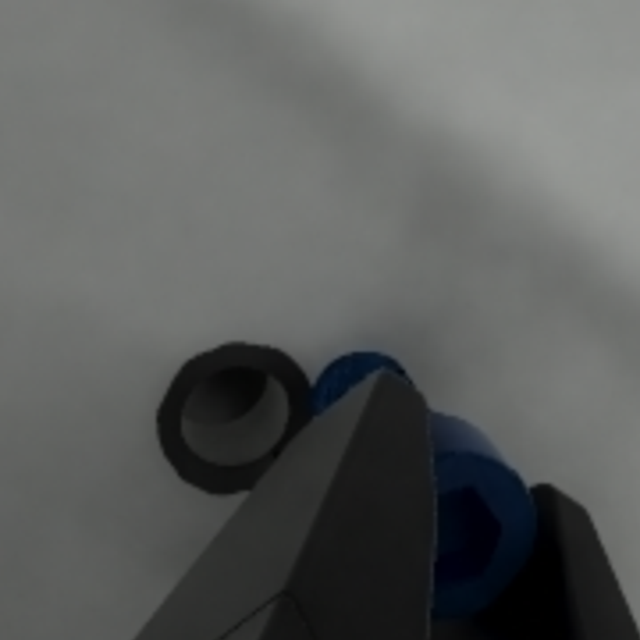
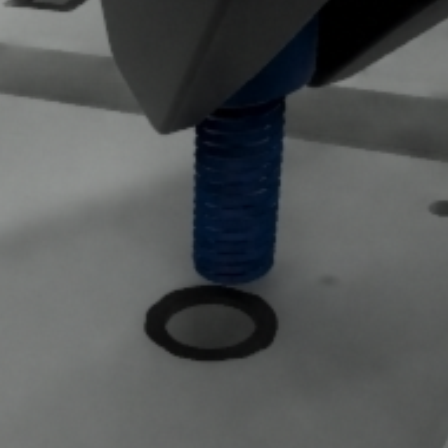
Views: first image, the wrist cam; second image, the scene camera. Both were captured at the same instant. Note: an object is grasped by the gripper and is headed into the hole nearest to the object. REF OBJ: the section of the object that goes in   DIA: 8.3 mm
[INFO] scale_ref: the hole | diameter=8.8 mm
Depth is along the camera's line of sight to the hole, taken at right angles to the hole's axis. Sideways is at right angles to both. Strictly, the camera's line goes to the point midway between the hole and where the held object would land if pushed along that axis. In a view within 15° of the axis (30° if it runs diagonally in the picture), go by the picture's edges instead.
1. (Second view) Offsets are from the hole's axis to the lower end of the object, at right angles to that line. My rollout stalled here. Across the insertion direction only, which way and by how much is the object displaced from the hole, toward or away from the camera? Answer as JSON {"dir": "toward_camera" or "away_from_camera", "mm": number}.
{"dir": "away_from_camera", "mm": 10}

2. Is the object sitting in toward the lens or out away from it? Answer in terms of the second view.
out

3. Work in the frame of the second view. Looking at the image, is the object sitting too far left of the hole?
No
